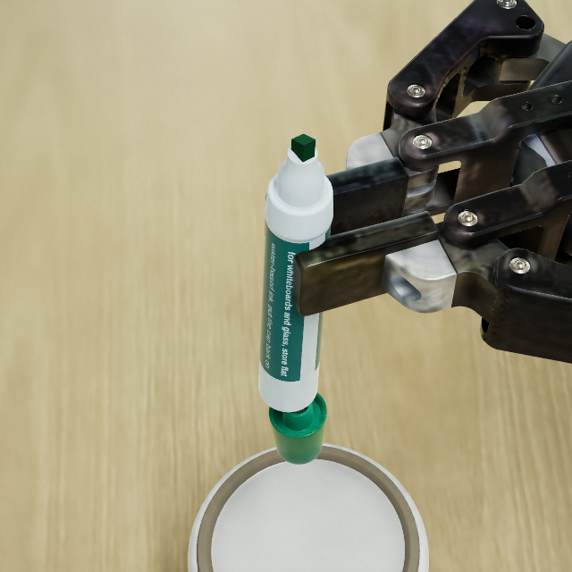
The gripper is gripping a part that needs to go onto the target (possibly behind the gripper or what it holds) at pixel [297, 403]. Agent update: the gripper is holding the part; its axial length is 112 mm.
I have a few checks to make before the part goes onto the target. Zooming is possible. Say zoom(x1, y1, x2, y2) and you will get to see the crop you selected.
zoom(220, 320, 360, 460)
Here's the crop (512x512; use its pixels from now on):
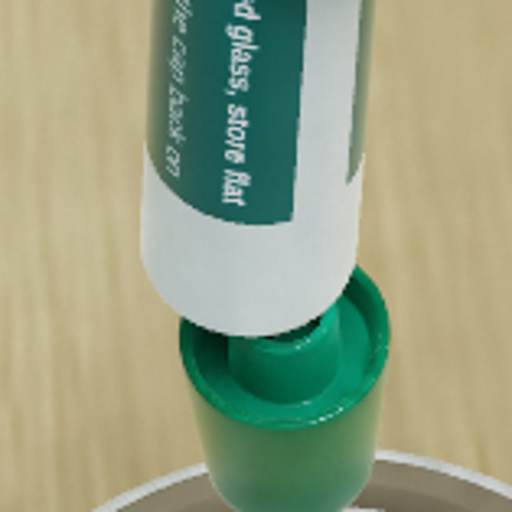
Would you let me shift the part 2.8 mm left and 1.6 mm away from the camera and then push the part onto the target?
Not yet. That move goes the wrong way. Swing the part's back end 4° left, pivoting on its leading end. Shift the part 2.8 mm right and 1.6 mm away from the camera. Then slide it straight on.
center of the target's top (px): (283, 304)
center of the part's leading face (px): (248, 246)
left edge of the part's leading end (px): (139, 247)
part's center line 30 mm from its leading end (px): (261, 46)
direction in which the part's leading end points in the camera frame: [-0.03, 0.59, 0.81]
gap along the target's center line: 13.2 mm
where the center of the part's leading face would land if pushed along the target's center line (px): (252, 322)
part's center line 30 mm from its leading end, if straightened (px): (238, 56)
